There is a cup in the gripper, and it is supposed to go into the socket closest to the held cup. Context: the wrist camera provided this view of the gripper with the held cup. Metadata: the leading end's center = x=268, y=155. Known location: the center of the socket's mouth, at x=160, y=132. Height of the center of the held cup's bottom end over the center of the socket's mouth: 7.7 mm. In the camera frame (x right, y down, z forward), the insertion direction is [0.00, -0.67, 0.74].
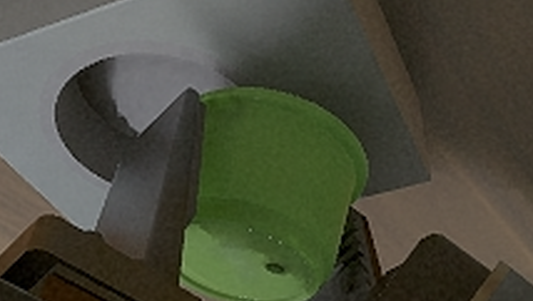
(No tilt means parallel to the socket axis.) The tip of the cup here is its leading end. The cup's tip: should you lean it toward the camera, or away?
away
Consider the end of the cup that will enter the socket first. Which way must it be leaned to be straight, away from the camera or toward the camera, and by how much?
Away from the camera, 6°
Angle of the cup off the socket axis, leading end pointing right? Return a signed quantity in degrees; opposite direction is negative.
9
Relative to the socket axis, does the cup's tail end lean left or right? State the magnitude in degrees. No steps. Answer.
Left, 9 degrees
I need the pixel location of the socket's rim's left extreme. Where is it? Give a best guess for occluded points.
x=54, y=117
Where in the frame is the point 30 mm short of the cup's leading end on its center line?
x=237, y=262
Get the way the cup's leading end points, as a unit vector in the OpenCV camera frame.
[0.17, -0.71, 0.68]
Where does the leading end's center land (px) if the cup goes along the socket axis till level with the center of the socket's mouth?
x=270, y=133
